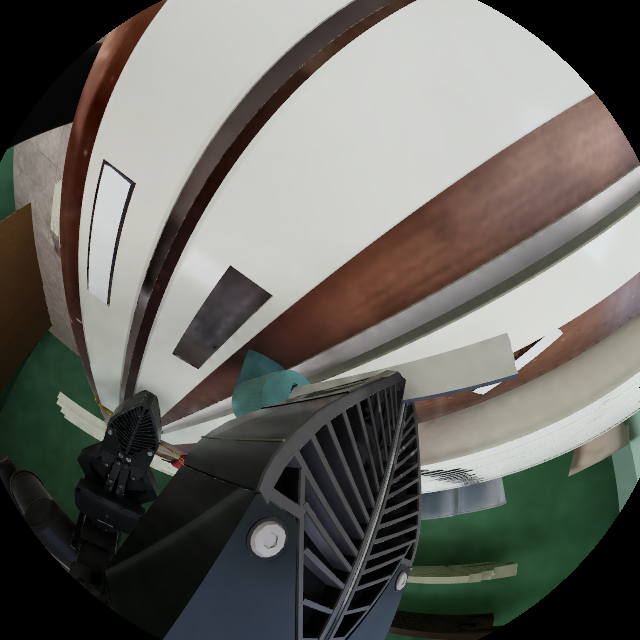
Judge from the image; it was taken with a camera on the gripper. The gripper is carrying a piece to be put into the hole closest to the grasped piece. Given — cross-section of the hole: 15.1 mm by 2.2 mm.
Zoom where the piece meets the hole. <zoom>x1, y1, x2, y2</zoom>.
<zoom>230, 350, 330, 450</zoom>
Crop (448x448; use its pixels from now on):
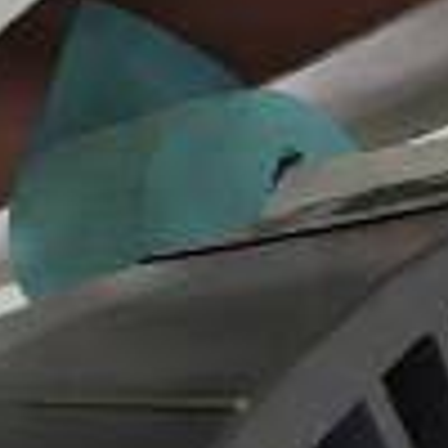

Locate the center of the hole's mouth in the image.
(270, 224)

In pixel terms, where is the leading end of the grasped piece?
(252, 227)

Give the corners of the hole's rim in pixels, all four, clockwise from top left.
(284, 144), (302, 153), (257, 305), (237, 297)

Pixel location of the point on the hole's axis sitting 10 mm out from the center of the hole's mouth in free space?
(333, 216)

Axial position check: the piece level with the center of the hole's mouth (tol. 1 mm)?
No

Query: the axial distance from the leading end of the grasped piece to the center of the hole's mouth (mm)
5 mm

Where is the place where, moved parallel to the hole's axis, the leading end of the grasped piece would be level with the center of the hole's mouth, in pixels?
(222, 230)

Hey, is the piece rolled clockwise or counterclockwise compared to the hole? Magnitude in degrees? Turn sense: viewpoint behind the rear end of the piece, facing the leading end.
Clockwise, 21°

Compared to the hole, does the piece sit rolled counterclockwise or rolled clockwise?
Clockwise

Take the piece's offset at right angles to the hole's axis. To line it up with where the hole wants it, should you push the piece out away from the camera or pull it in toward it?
Push out

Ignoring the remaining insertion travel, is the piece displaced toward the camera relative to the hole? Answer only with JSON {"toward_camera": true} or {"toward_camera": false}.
{"toward_camera": true}

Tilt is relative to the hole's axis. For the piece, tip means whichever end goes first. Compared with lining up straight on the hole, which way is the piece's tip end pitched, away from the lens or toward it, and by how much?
Toward the lens, 8°

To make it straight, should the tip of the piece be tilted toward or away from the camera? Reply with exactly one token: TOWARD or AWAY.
AWAY
